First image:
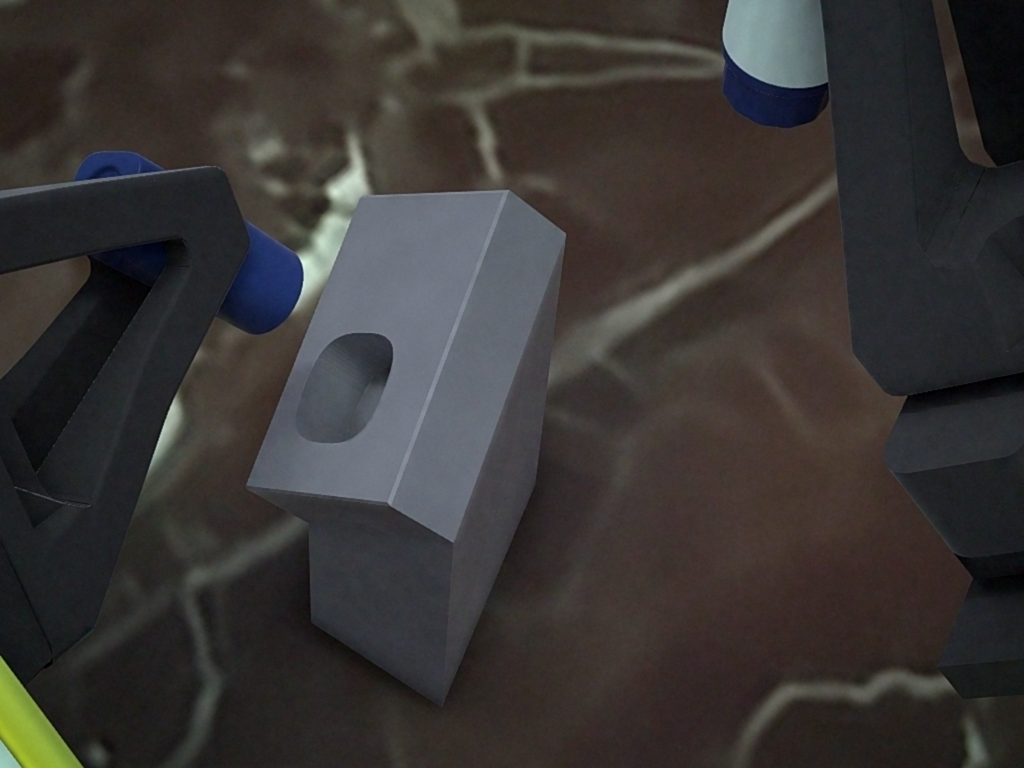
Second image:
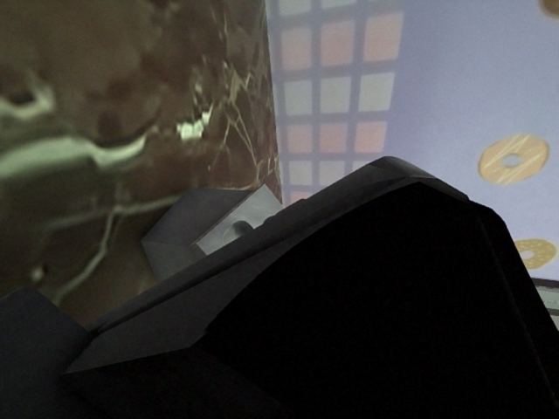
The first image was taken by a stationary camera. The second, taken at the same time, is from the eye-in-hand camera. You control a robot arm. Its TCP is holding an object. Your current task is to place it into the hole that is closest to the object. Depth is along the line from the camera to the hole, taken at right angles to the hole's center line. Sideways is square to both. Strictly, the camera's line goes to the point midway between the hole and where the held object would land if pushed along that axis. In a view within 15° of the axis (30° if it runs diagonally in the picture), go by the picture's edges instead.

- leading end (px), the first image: [269, 291]
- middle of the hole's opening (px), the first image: [343, 387]
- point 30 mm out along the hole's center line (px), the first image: [221, 311]
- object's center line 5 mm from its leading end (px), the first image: [249, 280]
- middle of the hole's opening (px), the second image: [241, 240]
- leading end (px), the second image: [274, 231]
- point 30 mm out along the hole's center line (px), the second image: [267, 232]
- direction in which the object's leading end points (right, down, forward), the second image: [-0.55, 0.12, 0.83]
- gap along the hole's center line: 24.9 mm
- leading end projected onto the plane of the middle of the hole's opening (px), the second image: [252, 237]
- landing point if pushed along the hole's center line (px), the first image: [369, 356]
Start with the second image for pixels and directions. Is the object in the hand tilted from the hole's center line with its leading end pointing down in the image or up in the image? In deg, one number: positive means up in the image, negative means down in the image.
7
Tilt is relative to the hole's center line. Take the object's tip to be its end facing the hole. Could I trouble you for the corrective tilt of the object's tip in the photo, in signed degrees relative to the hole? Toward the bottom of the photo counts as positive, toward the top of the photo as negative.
+7°
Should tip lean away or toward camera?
toward
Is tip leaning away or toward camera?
away
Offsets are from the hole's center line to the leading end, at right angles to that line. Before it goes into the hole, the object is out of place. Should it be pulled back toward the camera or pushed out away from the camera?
Pulled back
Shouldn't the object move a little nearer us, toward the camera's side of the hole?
Yes
